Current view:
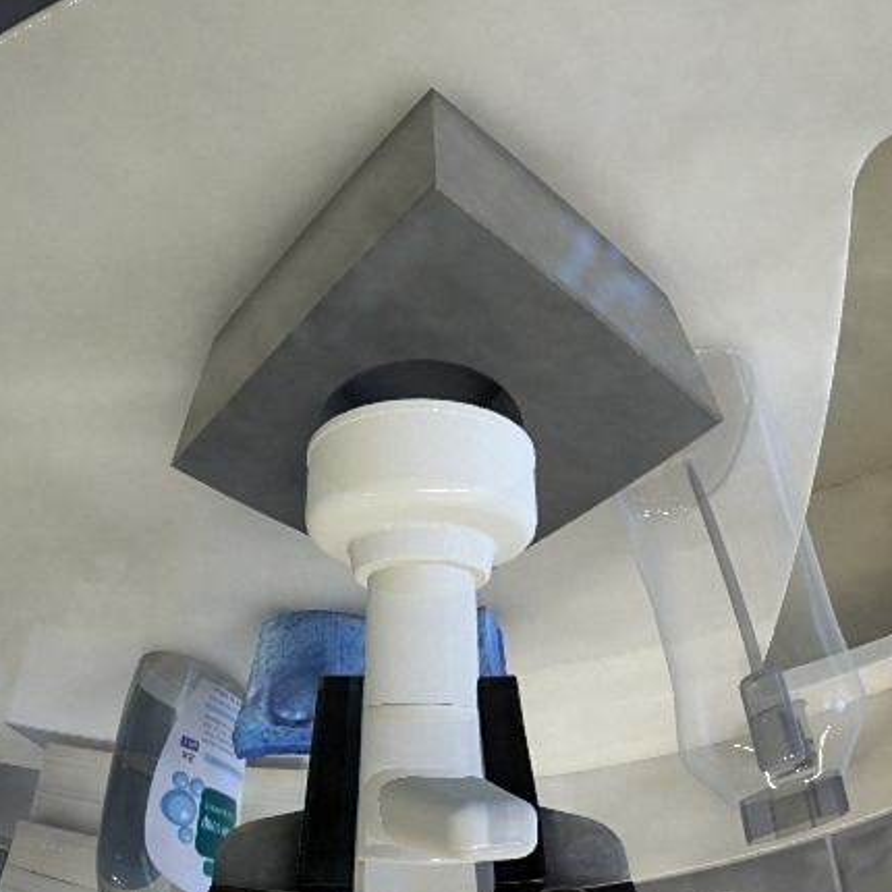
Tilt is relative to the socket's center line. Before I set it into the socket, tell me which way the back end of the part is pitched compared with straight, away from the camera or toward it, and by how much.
Away from the camera by 12°
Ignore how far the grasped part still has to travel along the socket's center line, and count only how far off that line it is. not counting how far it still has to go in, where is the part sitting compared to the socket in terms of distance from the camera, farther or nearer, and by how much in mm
nearer, 7.6 mm
